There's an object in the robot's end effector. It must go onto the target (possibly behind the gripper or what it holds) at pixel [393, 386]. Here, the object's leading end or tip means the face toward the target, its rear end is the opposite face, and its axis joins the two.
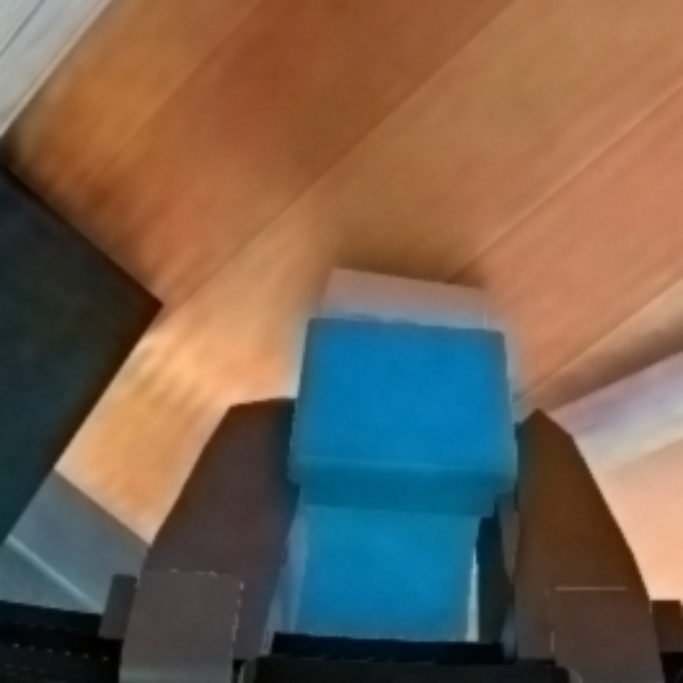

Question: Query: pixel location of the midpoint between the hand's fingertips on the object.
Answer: (397, 444)

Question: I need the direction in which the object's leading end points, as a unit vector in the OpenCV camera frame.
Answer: [0.03, -0.48, 0.88]

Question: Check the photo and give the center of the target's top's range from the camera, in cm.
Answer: 19.7 cm

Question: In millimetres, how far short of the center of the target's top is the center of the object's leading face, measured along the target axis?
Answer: 23.2 mm

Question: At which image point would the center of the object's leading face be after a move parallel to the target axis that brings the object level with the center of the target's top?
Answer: (404, 379)

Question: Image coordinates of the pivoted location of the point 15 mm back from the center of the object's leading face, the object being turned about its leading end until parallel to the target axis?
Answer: (378, 524)

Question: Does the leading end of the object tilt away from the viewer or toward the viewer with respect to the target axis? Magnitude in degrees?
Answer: Toward, 5°

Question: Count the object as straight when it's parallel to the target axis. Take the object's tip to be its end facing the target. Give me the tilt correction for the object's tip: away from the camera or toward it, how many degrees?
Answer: Away from the camera, 5°

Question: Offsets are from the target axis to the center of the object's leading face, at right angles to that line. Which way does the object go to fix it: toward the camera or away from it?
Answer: Away from the camera, 2.1 mm.

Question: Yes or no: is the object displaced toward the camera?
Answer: Yes

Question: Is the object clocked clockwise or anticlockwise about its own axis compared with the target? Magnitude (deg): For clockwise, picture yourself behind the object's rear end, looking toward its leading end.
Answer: 0°

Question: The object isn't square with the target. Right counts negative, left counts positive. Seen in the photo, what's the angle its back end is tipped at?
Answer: -6°

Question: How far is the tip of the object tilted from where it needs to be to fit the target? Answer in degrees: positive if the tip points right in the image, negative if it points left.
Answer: -6°

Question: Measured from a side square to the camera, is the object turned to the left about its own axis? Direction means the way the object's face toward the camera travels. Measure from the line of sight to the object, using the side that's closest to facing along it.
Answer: No

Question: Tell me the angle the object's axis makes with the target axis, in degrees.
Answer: 7°
